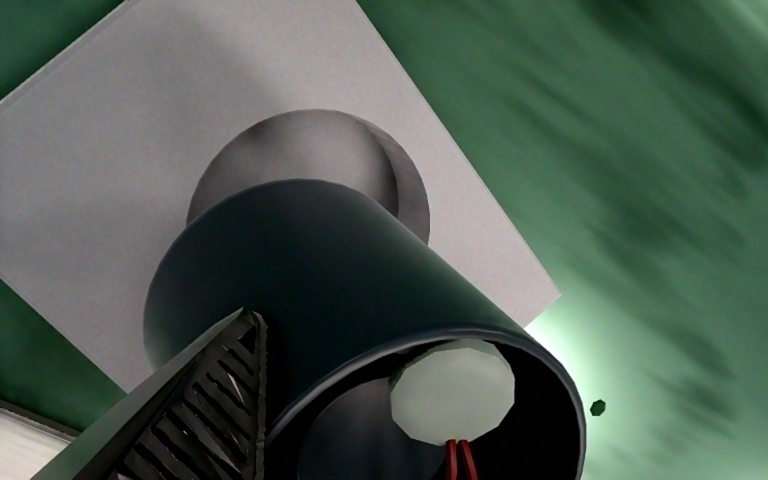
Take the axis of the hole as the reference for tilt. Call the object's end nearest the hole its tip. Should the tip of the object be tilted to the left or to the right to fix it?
The tip should be tilted to the right.
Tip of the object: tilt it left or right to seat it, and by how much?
Right by 5°
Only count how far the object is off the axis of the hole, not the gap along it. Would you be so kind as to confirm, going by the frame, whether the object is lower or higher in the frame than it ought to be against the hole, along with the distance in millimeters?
Lower, 8.8 mm
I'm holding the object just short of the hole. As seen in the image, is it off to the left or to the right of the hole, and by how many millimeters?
To the left, 13.3 mm
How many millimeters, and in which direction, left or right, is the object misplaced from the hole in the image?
13.3 mm, left
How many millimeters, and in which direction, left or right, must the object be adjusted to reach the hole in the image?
13.3 mm, right
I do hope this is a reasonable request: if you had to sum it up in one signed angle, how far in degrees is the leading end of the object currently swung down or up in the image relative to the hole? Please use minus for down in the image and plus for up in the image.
+8°
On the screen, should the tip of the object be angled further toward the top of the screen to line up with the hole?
No
